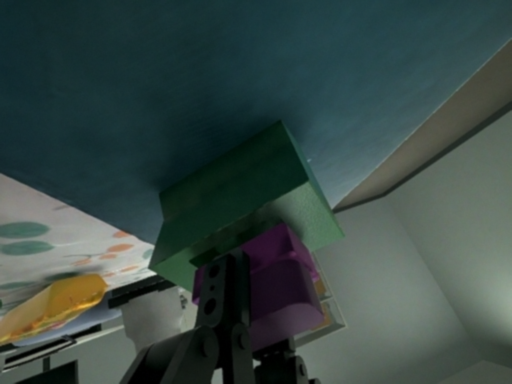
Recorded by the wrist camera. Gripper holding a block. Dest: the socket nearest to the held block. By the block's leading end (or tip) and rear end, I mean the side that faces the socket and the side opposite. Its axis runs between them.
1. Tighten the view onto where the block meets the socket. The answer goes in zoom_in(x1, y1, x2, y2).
zoom_in(170, 150, 390, 370)
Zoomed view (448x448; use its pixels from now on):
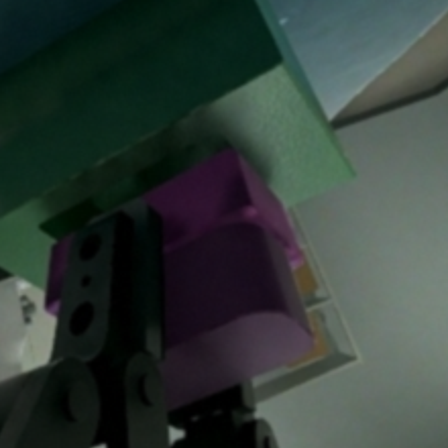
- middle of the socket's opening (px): (154, 210)
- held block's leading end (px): (167, 226)
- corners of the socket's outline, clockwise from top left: (34, 226), (218, 129), (274, 195), (105, 273)
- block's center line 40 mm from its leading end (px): (184, 372)
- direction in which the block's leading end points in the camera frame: [-0.11, -0.59, 0.80]
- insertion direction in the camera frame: [-0.08, -0.61, 0.79]
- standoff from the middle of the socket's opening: 6.6 mm
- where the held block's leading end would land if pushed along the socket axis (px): (165, 208)
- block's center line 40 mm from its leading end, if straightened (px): (179, 374)
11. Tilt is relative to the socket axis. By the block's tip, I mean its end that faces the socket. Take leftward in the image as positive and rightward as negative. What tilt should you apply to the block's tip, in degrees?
-2°
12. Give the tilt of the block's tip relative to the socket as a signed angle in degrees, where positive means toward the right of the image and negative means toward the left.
-2°
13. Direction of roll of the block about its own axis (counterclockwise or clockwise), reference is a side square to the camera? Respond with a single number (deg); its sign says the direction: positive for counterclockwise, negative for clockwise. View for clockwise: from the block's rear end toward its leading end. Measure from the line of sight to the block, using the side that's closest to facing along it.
30
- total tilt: 2°
